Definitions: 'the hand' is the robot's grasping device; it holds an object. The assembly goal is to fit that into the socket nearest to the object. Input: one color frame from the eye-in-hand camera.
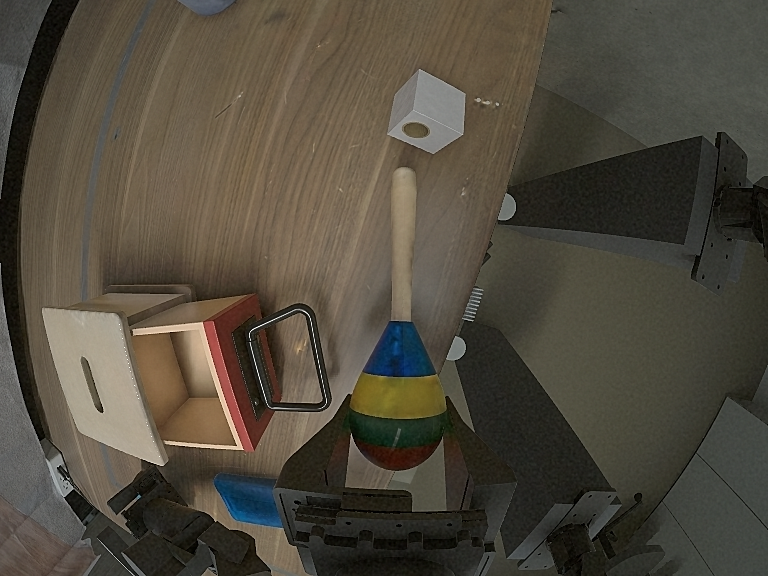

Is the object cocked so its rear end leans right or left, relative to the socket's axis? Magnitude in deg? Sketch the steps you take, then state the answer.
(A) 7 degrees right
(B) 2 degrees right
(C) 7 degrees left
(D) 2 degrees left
Leading end at (404, 170)
50 mm back along its center line: (403, 241)
If it were straight, that would be at (393, 240)
The difference has a component of 9.7 px right
At about 1.61 px/mm, that's 9.7 / 1.61 = 6.0 mm
Its rear end leans asin(6.0 / 50) = 7° that way, so its leading end points left
Answer: A
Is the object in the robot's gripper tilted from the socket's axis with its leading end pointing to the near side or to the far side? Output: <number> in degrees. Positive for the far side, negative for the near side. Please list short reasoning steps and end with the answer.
If it were straight, the object would be seen about 62° from end-on
It's seen about 62° from end-on
Its rear end leans 62 - 62 = 0°
Answer: 0
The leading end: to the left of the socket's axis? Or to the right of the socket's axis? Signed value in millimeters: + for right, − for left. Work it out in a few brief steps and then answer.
Leading end at (404, 170), socket at (415, 130)
Gap along the axis ≈ 32.4 mm
Pushed straight in, it lands at (410, 131)
Its miss has a component of 5.5 px left
Scale that way ≈ 1.42 px/mm
Offset = 5.5 / 1.42 = 3.9 mm
Answer: -3.9
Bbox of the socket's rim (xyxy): [403, 123, 428, 137]
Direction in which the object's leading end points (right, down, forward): [0.03, -0.99, 0.13]
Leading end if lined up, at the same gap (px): (410, 169)
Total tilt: 7 degrees
